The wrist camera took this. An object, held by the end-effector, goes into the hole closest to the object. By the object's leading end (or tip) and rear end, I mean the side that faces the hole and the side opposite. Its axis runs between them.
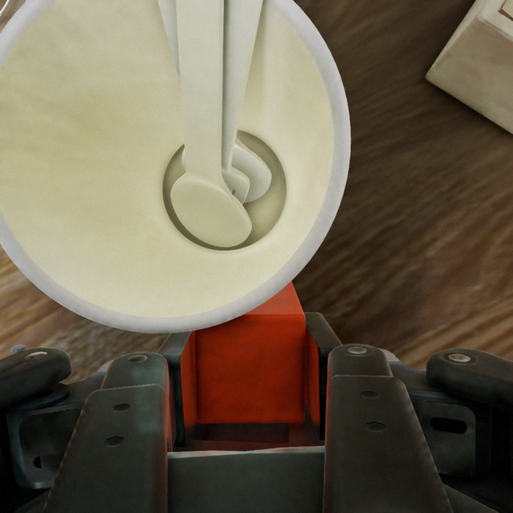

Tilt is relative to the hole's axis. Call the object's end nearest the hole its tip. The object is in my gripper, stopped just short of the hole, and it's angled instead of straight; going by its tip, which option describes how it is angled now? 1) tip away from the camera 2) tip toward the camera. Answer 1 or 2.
1

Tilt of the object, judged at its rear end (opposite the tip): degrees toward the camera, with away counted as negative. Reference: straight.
5°

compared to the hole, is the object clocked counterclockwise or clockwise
counterclockwise

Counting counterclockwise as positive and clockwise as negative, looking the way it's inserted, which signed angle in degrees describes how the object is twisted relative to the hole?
5°

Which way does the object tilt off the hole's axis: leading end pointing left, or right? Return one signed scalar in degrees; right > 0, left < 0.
0

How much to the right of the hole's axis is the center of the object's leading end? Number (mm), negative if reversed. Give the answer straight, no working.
+2.6

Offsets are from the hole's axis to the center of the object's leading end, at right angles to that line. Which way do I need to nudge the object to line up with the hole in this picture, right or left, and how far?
Left, 2.6 mm
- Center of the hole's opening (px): x=243, y=397
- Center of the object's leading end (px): x=251, y=378
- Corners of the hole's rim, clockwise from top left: x=214, y=367, x=292, y=369, x=288, y=443, x=172, y=438
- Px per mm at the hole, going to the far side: 1.2
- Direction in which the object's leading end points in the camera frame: [0.01, 0.99, 0.15]
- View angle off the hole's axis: 69 degrees
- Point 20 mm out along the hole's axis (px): x=243, y=336
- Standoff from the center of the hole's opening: 5.4 mm
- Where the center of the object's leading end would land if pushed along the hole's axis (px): x=251, y=394
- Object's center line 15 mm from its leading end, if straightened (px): x=251, y=333
